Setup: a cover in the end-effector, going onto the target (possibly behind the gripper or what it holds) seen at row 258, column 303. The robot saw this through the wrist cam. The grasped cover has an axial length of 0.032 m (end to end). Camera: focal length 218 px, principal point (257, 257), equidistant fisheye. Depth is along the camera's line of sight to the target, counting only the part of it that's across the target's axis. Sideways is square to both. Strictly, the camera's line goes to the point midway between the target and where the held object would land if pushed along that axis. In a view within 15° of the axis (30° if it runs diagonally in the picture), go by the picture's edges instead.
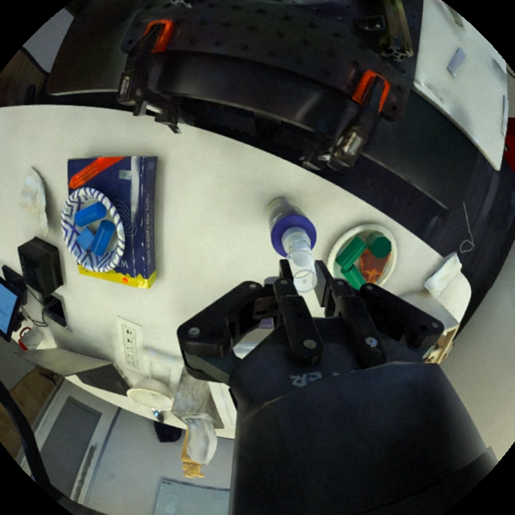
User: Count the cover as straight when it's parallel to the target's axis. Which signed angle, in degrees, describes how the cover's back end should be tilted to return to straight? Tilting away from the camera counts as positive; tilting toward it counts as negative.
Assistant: +4°
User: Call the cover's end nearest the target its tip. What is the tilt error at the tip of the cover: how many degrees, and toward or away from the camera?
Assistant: 4° away from the camera
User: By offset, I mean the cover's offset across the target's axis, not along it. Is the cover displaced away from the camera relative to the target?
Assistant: Yes
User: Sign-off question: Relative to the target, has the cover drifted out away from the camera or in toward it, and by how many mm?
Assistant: Out away from the camera, 1 mm
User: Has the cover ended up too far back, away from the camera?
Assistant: Yes
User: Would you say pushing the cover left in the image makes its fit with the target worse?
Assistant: Yes
